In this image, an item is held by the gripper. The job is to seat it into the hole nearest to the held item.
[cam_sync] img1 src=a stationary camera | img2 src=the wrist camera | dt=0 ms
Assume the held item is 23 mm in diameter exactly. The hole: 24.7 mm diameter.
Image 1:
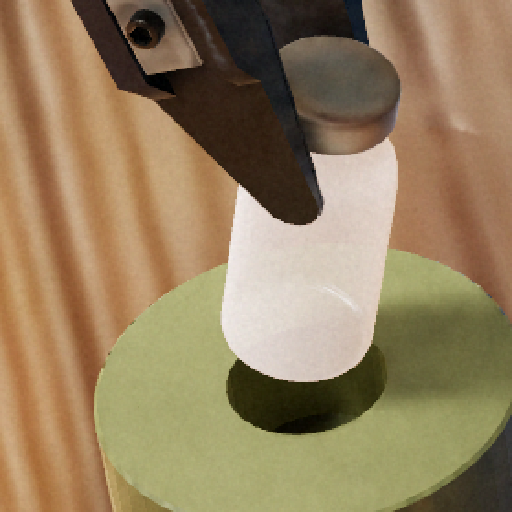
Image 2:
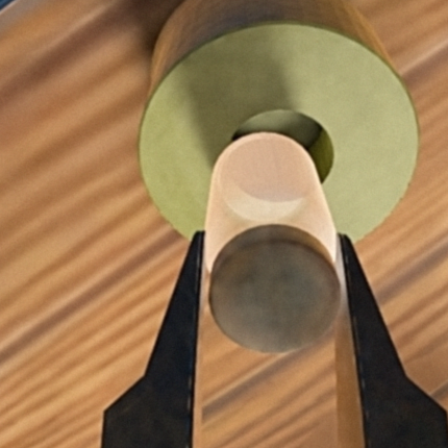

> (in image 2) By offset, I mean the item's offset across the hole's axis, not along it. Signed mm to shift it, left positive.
-4.1 mm
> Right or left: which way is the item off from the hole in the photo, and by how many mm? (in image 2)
Left, 4.1 mm
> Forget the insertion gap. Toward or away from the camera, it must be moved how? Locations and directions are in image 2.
Toward the camera
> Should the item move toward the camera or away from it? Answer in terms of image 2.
toward
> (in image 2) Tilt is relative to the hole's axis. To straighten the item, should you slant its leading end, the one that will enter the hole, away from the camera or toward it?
toward
